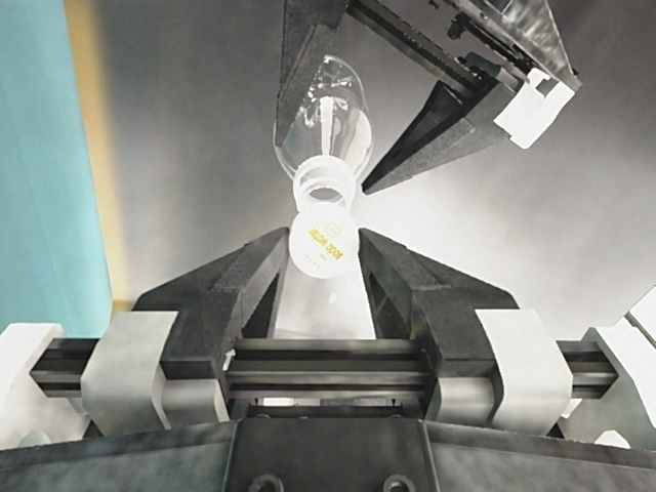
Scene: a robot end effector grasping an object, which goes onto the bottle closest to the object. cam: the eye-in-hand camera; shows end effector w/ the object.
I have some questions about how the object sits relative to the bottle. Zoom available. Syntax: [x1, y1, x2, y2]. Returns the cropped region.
[260, 170, 380, 290]
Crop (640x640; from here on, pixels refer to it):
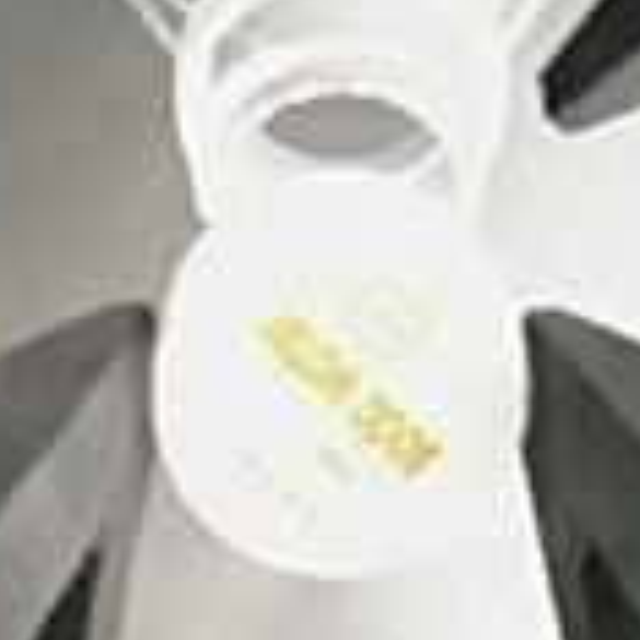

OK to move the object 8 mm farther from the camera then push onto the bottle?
No. That move goes the wrong way. Swing the object's rear end 22° farther from the camera, pivoting on its leading end. Move the object 8 mm closer to the camera. Then guide it straight on.

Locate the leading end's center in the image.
(338, 345)

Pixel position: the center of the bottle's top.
(340, 199)

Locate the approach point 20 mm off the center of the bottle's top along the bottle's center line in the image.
(342, 330)

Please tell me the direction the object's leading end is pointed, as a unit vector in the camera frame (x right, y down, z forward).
[-0.02, -0.27, 0.96]

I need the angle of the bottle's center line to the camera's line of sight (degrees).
32°

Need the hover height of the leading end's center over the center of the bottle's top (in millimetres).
11 mm

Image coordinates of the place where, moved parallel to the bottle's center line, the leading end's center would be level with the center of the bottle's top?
(337, 273)
